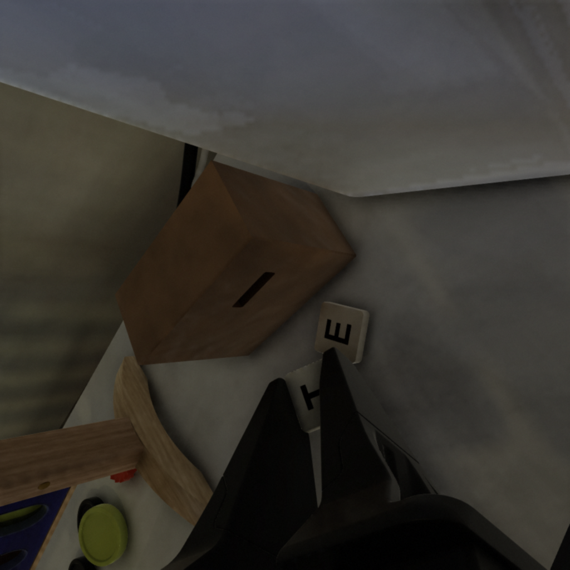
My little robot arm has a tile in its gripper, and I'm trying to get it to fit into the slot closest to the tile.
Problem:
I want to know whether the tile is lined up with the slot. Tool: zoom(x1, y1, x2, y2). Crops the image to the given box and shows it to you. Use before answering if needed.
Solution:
zoom(170, 240, 360, 430)
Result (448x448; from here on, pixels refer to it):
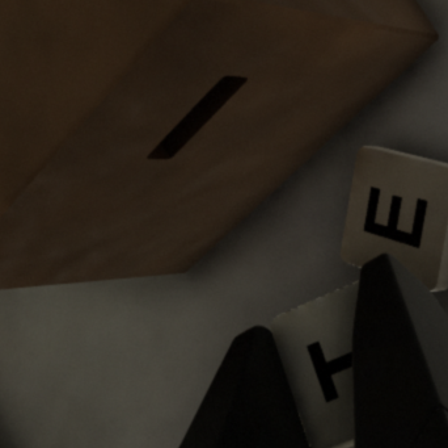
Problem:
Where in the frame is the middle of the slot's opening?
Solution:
(196, 119)
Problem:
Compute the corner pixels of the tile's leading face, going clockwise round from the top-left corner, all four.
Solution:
(265, 319), (393, 263), (400, 271), (275, 325)
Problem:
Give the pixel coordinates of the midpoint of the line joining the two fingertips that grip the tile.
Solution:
(328, 318)
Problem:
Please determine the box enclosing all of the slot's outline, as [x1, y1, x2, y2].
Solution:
[144, 75, 249, 159]
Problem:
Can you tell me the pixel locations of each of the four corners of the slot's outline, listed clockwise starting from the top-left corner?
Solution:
(224, 75), (249, 77), (170, 159), (144, 158)
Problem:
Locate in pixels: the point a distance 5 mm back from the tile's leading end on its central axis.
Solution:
(345, 329)
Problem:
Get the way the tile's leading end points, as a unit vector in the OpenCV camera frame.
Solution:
[-0.31, -0.84, 0.45]
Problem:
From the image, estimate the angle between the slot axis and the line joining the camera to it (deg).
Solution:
63 degrees
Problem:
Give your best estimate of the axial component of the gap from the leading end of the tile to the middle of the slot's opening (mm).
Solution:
30.8 mm
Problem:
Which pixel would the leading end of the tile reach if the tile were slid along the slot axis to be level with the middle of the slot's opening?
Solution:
(241, 116)
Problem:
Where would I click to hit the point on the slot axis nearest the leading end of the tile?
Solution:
(287, 304)
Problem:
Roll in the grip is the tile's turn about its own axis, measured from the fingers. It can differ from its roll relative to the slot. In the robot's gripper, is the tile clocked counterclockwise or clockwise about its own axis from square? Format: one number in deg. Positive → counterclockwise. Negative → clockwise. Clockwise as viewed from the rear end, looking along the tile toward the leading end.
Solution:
-18
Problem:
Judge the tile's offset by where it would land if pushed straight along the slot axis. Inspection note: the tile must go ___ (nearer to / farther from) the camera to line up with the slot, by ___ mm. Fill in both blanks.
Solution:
Nearer to, 6.1 mm
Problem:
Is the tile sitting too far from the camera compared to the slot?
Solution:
Yes
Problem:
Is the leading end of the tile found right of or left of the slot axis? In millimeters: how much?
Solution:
right, 6.1 mm
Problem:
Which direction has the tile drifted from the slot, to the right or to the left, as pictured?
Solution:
It has drifted to the right.
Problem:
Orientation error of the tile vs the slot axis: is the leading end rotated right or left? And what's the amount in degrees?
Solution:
right, 7 degrees
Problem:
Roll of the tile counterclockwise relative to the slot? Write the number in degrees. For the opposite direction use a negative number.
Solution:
-28
